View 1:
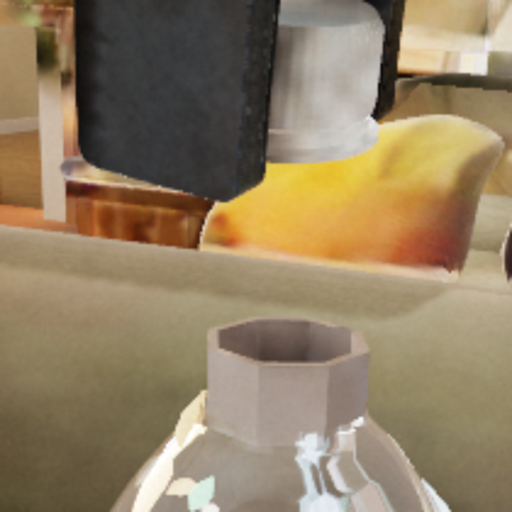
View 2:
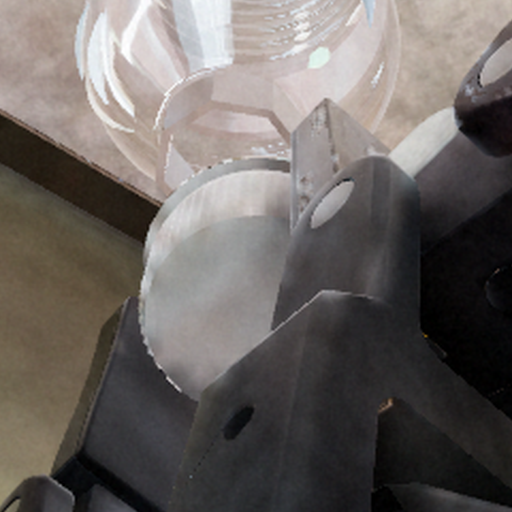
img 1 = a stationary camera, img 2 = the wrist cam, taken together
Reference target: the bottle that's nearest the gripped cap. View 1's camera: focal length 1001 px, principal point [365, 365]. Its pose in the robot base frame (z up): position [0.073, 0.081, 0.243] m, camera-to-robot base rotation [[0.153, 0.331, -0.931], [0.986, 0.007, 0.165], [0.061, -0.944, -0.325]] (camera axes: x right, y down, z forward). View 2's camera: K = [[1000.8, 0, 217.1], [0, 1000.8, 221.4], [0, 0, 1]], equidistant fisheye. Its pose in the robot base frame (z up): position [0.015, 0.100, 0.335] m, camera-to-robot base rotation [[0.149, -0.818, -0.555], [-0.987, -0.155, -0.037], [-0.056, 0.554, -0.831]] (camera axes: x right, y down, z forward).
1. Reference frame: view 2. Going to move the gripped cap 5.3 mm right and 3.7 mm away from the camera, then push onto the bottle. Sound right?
No. That move goes the wrong way. Tilt the gripped cap's back end 12° away from the camera, pivoting on its leading end. Move the gripped cap 5.3 mm left and 3.7 mm away from the camera. Then push it straight on.
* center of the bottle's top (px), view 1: [287, 339]
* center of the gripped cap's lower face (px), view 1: [261, 124]
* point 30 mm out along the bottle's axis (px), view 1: [295, 128]
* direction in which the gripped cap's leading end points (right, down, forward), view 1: [-0.12, 0.86, 0.50]
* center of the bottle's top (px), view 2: [229, 168]
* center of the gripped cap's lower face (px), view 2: [261, 266]
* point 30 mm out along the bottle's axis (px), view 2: [219, 283]
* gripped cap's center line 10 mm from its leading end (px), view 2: [259, 300]
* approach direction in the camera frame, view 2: [0.06, -0.55, 0.83]
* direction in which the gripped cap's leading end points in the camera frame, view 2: [0.05, -0.37, 0.93]
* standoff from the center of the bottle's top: 30.7 mm
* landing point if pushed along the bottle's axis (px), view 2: [264, 150]
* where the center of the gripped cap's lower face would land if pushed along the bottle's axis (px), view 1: [255, 348]
